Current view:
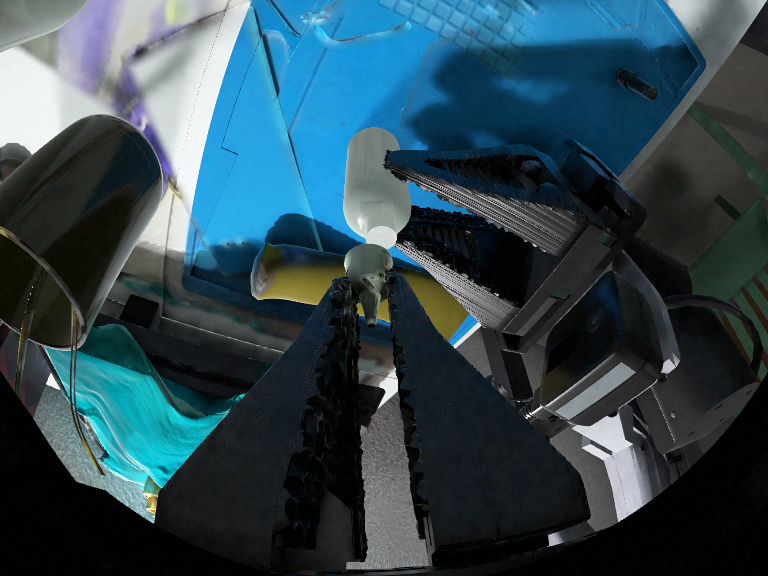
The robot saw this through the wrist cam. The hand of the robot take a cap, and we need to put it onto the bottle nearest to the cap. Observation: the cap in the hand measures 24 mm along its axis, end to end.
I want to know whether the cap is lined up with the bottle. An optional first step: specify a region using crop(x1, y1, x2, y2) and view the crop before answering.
crop(270, 130, 470, 330)
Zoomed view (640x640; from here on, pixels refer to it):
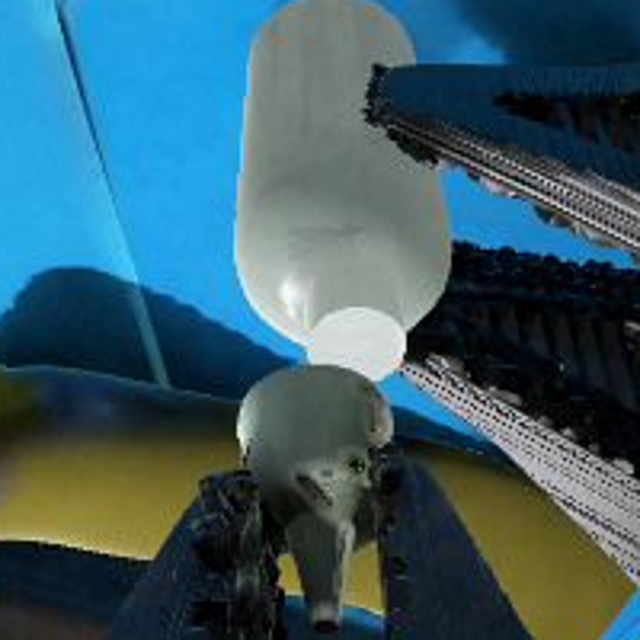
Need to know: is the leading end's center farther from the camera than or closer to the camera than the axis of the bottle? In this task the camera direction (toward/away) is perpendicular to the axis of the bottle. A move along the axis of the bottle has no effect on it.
closer
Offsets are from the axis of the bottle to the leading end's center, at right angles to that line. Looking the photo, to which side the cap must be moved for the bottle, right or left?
Right
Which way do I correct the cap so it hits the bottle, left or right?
right
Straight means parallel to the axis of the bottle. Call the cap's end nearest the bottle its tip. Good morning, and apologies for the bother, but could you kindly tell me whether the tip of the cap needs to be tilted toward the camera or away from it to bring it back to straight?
Away
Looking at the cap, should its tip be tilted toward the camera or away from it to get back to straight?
away
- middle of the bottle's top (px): (356, 347)
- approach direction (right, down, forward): [-0.05, -0.72, 0.69]
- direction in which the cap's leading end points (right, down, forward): [-0.06, -0.77, 0.63]
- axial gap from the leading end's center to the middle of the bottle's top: 15.2 mm
